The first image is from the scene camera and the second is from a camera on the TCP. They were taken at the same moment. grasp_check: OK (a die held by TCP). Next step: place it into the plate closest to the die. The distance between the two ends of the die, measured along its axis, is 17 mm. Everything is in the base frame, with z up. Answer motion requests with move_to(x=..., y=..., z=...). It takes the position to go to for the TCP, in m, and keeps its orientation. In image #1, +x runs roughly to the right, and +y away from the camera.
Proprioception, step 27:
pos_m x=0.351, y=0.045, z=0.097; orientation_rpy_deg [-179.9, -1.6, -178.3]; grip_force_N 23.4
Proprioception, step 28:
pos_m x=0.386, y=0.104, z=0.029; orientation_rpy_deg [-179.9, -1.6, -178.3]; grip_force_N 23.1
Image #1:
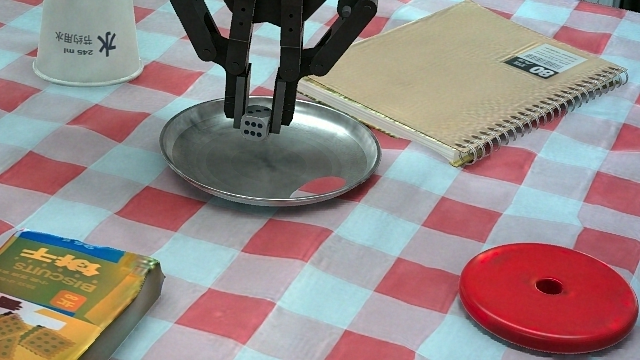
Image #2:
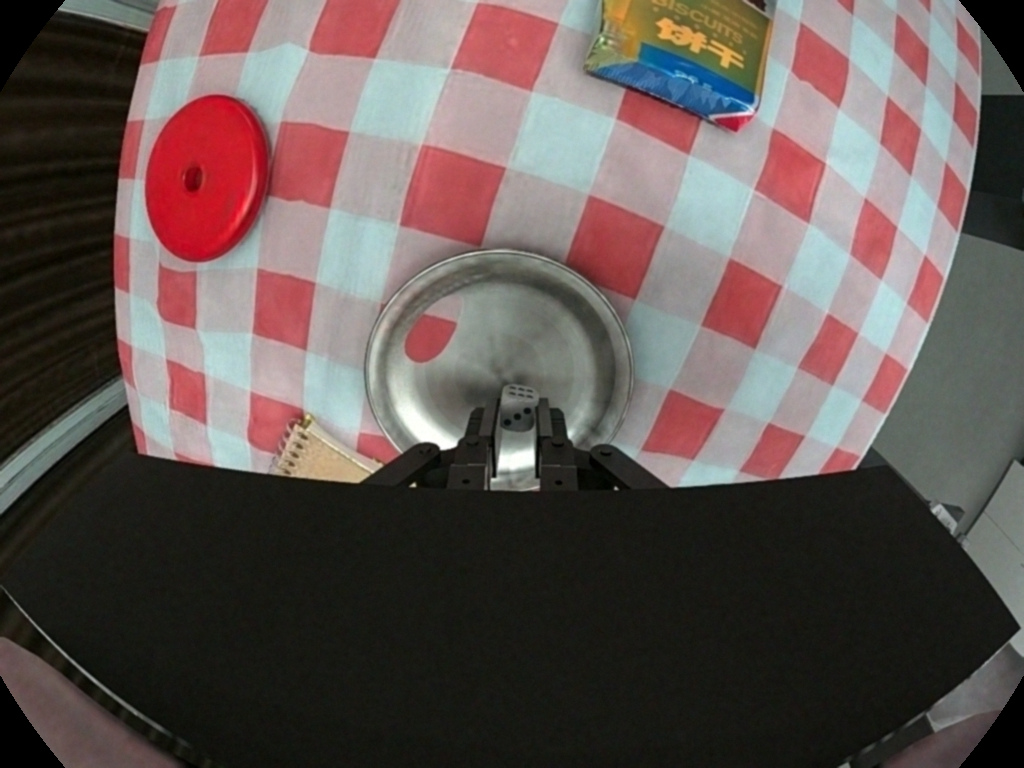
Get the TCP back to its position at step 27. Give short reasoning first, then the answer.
Now at x=0.386, y=0.104, z=0.029
Move by x=-0.035, y=-0.059, z=0.068
x: 0.386 - 0.035 = 0.351
y: 0.104 - 0.059 = 0.045
z: 0.029 + 0.068 = 0.097
=> move_to(x=0.351, y=0.045, z=0.097)

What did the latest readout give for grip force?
23.1 N

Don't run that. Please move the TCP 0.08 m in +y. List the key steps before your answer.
Now at x=0.386, y=0.104, z=0.029
Move by x=0.000, y=0.080, z=0.000
x: 0.386 + 0.000 = 0.386
y: 0.104 + 0.080 = 0.184
z: 0.029 + 0.000 = 0.029
=> move_to(x=0.386, y=0.184, z=0.029)
